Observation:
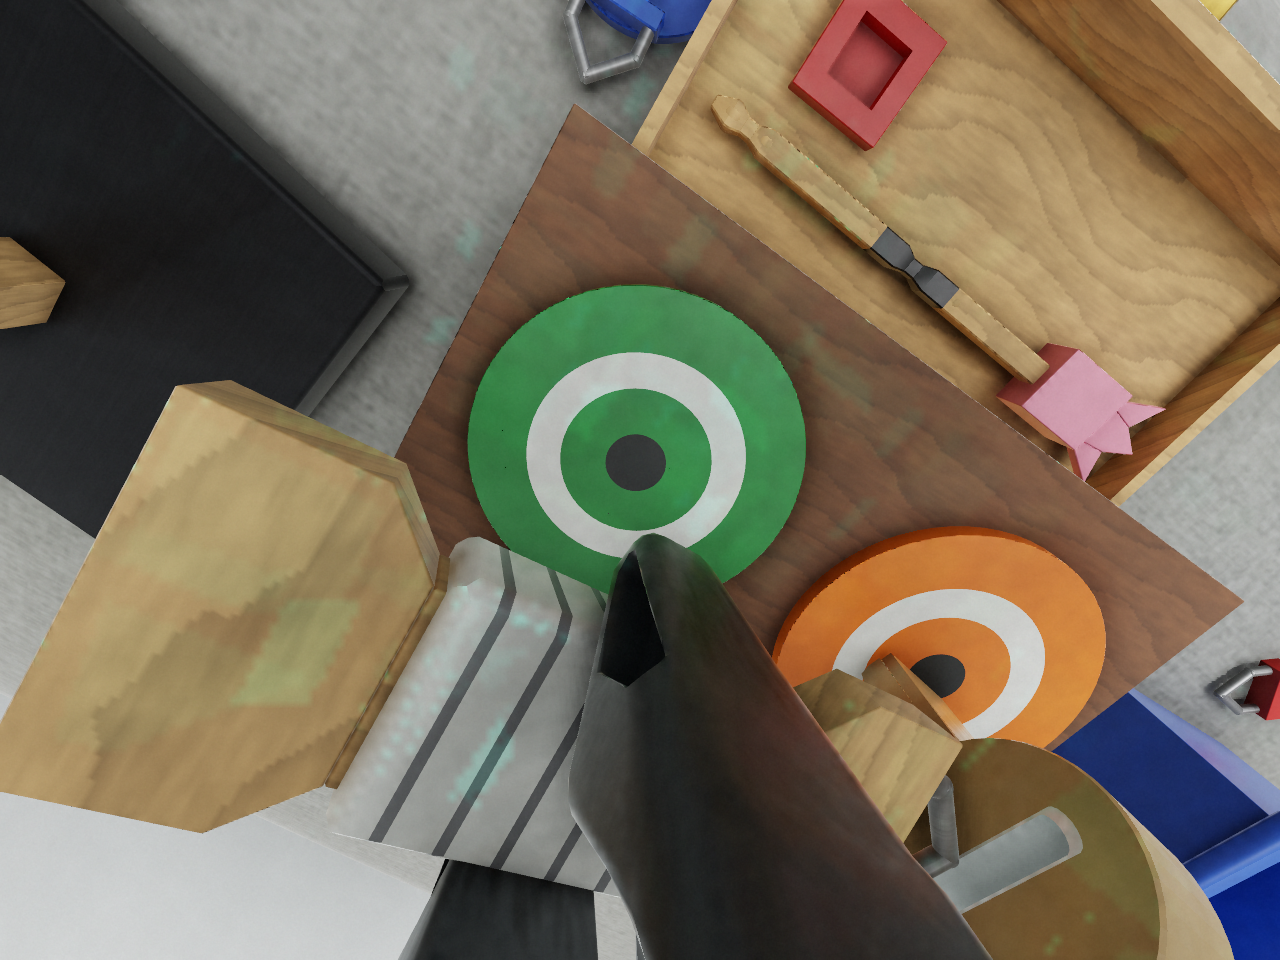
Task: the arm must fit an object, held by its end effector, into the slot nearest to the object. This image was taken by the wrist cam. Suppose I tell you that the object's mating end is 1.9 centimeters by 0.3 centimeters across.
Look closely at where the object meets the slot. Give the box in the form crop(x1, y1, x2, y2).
crop(800, 620, 1140, 960)
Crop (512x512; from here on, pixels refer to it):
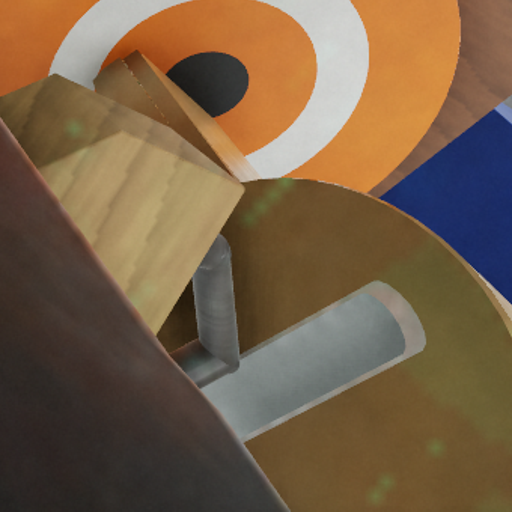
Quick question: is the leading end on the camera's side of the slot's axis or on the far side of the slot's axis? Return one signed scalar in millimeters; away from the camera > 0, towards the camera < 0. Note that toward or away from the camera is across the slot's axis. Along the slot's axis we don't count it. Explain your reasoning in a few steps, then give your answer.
Leading end at (230, 355), slot at (281, 376)
Gap along the axis ≈ 2.3 mm
Pushed straight in, it lands at (245, 368)
Its miss has a component of 34.9 px away from the camera
Scale that way ≈ 13.03 px/mm
Offset = 34.9 / 13.03 = 2.7 mm
Answer: 2.7
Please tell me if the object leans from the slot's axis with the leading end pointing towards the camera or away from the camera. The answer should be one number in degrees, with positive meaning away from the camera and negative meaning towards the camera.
4
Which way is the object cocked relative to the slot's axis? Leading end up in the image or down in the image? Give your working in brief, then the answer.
Leading end at (230, 355)
10 mm back along its center line: (154, 330)
If it were straight, that would be at (160, 300)
The difference has a component of 26.8 px down in the image
At about 12.35 px/mm, that's 26.8 / 12.35 = 2.2 mm
Its tail end leans asin(2.2 / 10) = 13° that way, so its leading end points up in the image
Answer: Up
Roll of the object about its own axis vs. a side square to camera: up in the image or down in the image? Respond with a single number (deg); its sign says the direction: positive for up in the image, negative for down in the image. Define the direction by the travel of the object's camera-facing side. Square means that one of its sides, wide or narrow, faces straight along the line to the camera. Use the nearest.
-29
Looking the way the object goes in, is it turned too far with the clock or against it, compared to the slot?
Against it
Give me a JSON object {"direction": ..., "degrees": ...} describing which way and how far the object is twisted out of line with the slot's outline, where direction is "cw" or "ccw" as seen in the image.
{"direction": "ccw", "degrees": 19}
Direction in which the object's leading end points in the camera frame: [0.82, 0.45, 0.35]
